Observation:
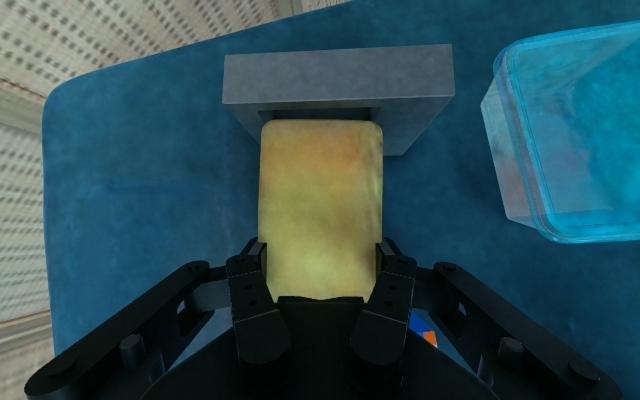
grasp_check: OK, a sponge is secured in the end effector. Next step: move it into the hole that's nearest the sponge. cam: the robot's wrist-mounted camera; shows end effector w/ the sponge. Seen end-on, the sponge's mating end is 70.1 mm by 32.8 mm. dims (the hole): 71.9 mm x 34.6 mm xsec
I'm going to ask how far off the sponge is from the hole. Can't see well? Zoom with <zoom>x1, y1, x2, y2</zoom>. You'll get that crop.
<zoom>220, 80, 510, 370</zoom>
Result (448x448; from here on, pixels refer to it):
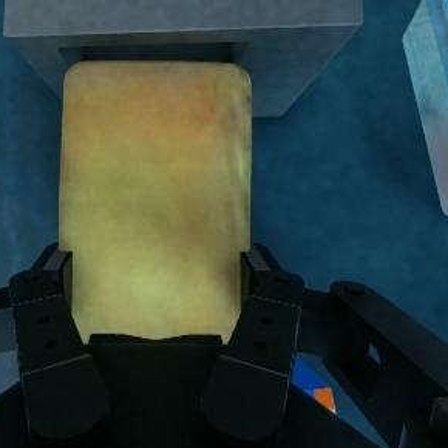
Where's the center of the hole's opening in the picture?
(153, 65)
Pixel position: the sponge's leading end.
(156, 75)
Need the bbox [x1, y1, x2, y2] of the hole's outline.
[54, 41, 249, 84]
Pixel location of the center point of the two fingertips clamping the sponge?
(156, 254)
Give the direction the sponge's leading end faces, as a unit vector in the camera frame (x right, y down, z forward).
[0.01, -1.00, 0.07]
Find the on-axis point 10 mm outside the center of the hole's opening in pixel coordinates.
(153, 88)
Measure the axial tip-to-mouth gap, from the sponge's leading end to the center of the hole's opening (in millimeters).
4.4 mm
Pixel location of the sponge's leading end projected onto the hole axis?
(153, 75)
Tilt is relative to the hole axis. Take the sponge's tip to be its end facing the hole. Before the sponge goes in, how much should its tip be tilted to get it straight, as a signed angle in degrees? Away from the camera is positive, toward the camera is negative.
+4°
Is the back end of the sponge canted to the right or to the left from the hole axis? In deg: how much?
0°
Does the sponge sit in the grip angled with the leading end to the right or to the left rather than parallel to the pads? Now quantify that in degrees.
0°
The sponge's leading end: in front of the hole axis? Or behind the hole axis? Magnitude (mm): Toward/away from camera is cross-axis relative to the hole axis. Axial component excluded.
in front, 0.4 mm
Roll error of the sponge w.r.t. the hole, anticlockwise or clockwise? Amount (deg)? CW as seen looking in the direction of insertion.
clockwise, 4°
